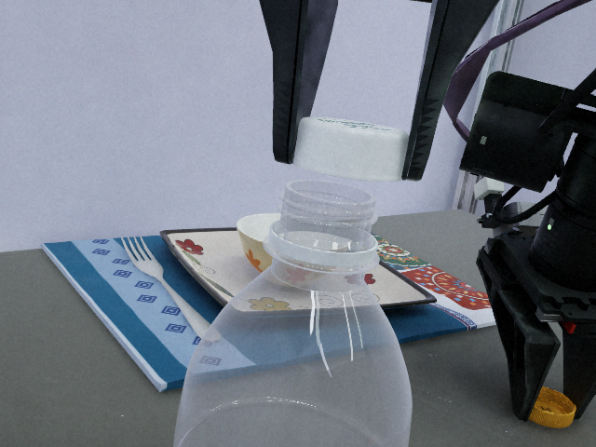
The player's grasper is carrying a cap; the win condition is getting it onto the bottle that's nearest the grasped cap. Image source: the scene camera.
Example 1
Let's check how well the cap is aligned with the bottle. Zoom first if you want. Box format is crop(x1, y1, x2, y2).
crop(240, 50, 470, 280)
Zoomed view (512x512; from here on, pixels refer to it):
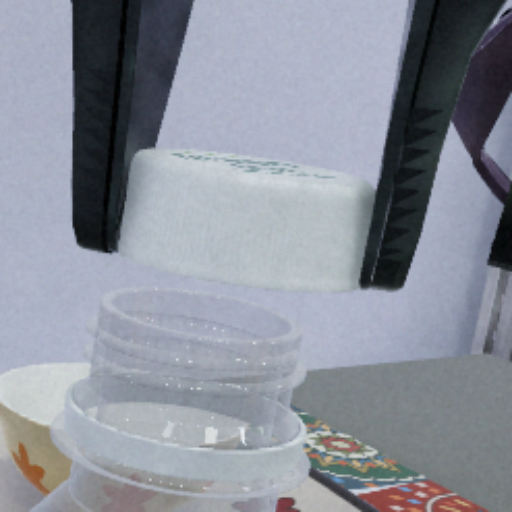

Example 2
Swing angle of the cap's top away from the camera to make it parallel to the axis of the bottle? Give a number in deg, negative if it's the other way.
-2.6

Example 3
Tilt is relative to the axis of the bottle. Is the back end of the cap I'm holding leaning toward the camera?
No.

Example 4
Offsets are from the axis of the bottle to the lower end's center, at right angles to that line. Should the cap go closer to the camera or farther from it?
Closer

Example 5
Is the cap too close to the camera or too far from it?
Too far

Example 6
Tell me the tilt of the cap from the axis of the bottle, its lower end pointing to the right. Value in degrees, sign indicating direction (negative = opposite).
+0.9

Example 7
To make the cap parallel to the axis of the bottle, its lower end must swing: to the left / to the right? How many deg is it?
Left, 0.9°

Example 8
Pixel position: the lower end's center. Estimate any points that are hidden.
x=239, y=266

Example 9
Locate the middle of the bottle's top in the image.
x=201, y=312

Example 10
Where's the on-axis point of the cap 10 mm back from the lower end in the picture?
x=251, y=185

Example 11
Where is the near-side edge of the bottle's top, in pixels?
x=196, y=336

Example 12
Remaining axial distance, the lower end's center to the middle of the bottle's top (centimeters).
0.53 cm

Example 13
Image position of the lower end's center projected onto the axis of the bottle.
x=208, y=269

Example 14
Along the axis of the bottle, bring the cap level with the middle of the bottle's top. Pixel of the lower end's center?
x=232, y=308
